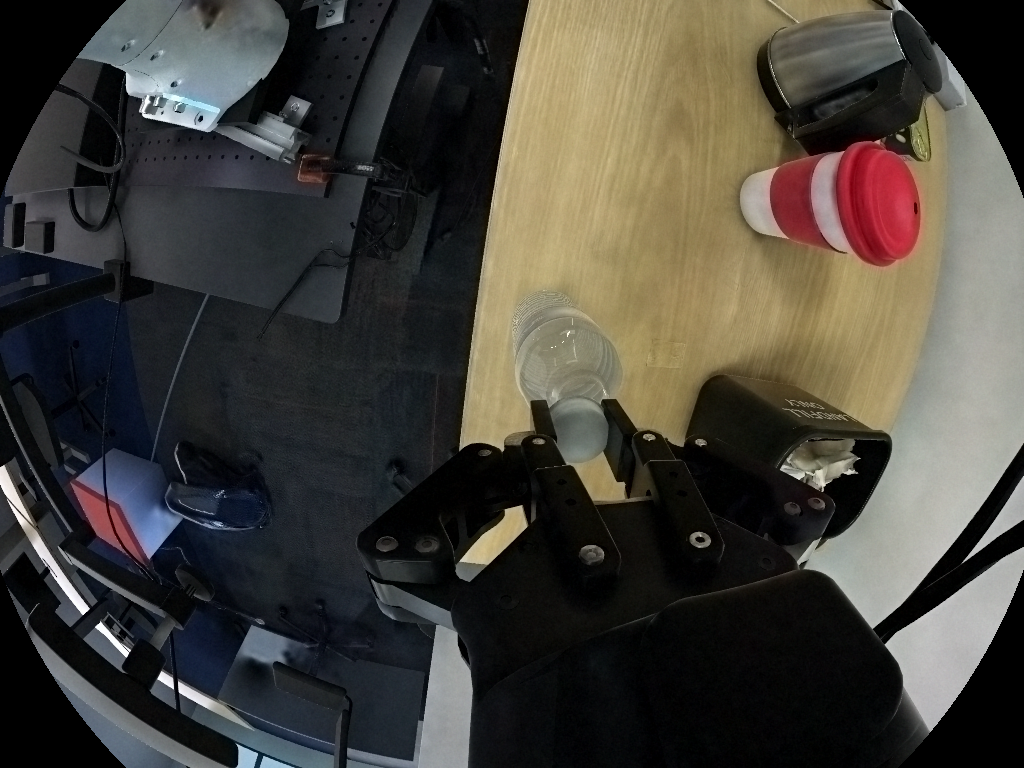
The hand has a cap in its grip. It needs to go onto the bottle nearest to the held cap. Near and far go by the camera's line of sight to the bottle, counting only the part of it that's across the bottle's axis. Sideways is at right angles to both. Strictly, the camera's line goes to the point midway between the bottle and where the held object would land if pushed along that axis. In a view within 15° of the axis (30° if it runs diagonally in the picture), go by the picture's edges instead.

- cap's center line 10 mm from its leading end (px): (578, 435)
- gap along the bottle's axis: 19.5 mm
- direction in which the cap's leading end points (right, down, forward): [-0.02, -0.37, 0.93]
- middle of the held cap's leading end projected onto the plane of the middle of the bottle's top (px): (568, 406)
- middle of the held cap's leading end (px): (574, 424)
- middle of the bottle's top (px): (582, 401)

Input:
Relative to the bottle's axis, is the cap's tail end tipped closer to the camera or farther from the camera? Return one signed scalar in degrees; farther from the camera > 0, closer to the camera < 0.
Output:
0
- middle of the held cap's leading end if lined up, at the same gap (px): (590, 419)
